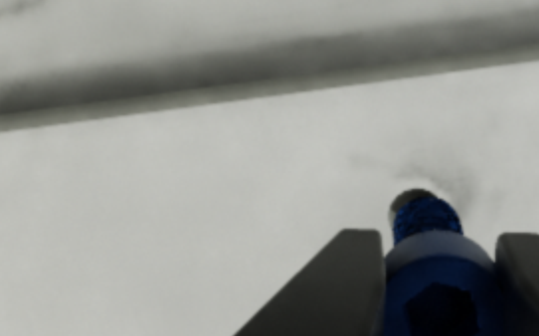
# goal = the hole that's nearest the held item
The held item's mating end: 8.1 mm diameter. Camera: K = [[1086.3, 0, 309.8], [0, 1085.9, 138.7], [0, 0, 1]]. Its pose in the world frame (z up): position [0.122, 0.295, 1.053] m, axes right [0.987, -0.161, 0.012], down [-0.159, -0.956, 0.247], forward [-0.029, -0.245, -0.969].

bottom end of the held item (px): (426, 227)
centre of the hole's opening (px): (416, 215)
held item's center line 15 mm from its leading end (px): (433, 270)
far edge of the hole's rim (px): (425, 240)
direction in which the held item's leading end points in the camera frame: [0.05, -0.23, 0.97]
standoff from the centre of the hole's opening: 43.2 mm
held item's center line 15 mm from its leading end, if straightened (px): (442, 273)
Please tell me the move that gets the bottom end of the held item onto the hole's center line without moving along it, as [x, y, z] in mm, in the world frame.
[1.6, -13.3, 0.0]
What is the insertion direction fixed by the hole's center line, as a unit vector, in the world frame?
[0.00, 0.00, -1.00]
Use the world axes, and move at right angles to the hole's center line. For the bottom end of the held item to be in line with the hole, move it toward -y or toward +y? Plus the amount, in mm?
13.3 mm -y
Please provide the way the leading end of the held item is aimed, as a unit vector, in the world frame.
[0.06, -0.03, -1.00]
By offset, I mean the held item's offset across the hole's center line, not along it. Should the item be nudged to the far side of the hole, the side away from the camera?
Yes
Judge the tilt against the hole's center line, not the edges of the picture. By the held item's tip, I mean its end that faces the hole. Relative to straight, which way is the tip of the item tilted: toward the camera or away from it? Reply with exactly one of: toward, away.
away
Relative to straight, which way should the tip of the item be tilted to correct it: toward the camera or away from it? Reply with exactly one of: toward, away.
toward
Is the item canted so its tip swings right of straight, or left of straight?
Right
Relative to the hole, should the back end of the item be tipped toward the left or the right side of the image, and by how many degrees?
Toward the right side, 3.1 degrees
